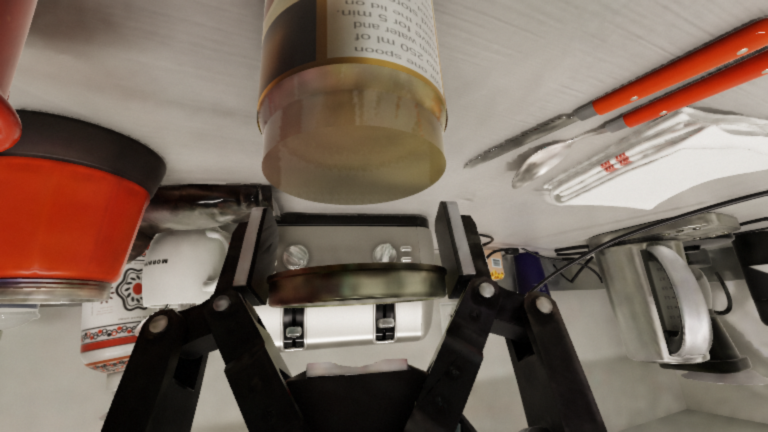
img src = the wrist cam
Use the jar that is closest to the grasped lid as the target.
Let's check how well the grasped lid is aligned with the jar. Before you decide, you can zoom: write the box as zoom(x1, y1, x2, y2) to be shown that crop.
zoom(130, 70, 450, 390)
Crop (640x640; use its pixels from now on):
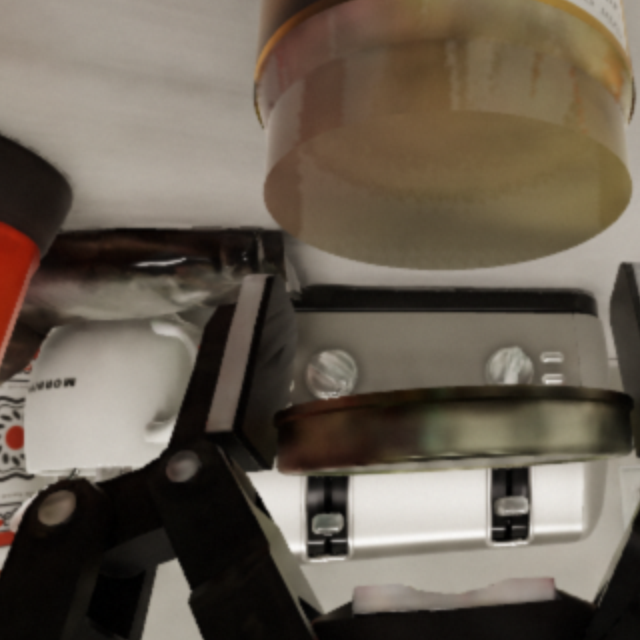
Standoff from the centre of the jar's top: 34.0 mm
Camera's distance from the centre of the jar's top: 12.2 cm
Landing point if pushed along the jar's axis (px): (452, 263)
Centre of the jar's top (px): (452, 211)
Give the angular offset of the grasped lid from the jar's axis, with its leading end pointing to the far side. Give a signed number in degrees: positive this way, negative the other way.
-1
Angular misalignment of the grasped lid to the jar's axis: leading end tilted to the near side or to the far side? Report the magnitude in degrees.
1° to the near side
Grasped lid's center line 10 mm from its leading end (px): (459, 459)
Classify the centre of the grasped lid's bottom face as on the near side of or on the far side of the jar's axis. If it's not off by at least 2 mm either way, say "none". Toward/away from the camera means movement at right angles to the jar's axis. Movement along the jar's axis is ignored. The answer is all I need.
Far side
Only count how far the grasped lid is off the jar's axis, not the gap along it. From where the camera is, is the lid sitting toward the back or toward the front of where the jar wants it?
back
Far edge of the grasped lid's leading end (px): (458, 427)
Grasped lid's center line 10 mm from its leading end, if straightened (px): (459, 459)
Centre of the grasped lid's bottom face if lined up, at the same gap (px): (458, 391)
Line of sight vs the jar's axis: 65°
